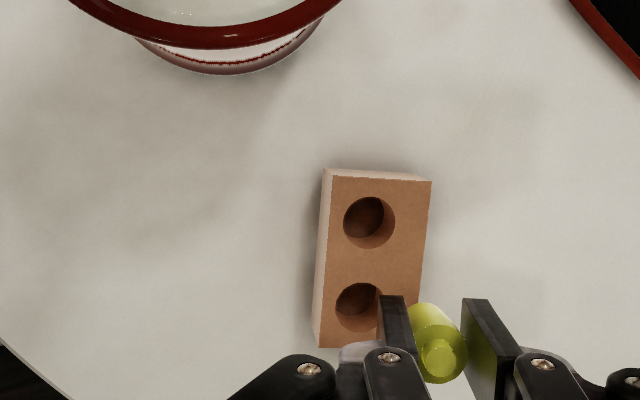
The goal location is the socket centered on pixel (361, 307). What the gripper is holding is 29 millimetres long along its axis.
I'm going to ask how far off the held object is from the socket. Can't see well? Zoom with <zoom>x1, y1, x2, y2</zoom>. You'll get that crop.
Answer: <zoom>330, 150, 570, 390</zoom>
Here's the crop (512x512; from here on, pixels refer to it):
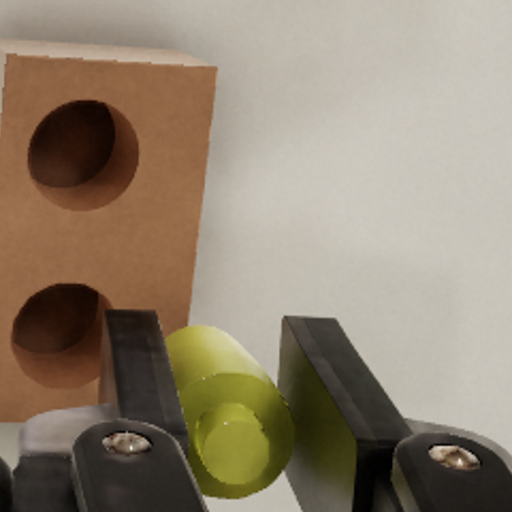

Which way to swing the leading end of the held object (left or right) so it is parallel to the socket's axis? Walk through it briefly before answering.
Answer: Leading end at [198, 372]
20 mm back along its center line: [223, 425]
If it were straight, that would be at [246, 430]
The difference has a component of 22.4 px left
At about 6.93 px/mm, that's 22.4 / 6.93 = 3.2 mm
Its back end leans asin(3.2 / 20) = 9° that way, so its leading end points right
Final answer: left

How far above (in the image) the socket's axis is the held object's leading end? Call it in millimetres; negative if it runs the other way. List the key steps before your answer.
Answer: Leading end at [198, 372], socket at [66, 336]
Gap along the axis ≈ 27.9 mm
Pushed straight in, it lands at [148, 309]
Its miss has a component of 22.6 px toward the top of the picture
Scale that way ≈ 5.29 px/mm
Offset = 22.6 / 5.29 = 4.3 mm
Final answer: 4.3

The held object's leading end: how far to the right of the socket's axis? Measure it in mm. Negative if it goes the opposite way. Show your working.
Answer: Leading end at [198, 372], socket at [66, 336]
Gap along the axis ≈ 27.9 mm
Pushed straight in, it lands at [148, 309]
Its miss has a component of 81.6 px right
Scale that way ≈ 5.43 px/mm
Offset = 81.6 / 5.43 = 15.0 mm
Final answer: 15.0

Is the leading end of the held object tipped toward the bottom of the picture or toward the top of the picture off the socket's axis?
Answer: down

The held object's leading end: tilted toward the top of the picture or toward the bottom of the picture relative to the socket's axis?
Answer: down

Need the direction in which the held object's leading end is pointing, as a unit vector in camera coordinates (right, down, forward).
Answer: [0.03, -0.13, 0.99]
